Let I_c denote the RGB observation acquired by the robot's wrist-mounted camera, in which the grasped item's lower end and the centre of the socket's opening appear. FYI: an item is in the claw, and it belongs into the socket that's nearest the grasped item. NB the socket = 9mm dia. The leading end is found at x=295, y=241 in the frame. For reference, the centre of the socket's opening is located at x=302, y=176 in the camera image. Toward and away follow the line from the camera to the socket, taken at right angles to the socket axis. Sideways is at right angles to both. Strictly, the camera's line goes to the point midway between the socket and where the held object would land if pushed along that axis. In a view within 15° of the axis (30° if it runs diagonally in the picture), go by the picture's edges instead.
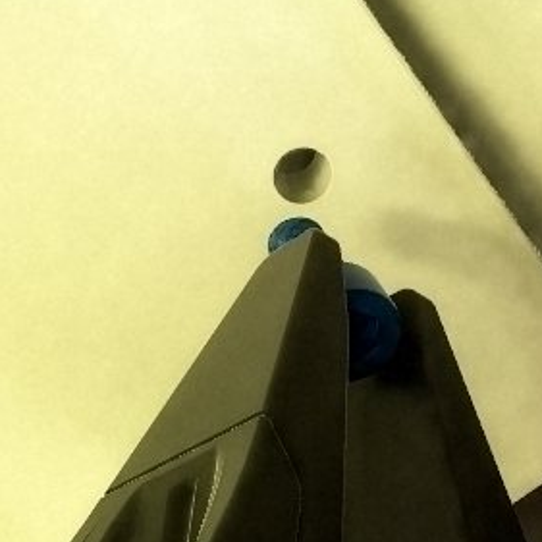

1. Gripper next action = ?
Tilt the item's back end 4° left and 4° closer to the camera, pivoting on its leading end. Shift the item 4.9 mm right and 1.8 mm closer to the camera. Then slide it straight in.
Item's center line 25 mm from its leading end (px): x=343, y=324
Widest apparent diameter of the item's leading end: 59 px
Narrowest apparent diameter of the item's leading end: 52 px
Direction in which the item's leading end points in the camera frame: [-0.22, -0.41, 0.88]
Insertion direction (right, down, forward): [-0.13, -0.39, 0.91]
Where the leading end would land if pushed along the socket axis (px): x=278, y=199
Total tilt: 5°
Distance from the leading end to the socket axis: 5.2 mm
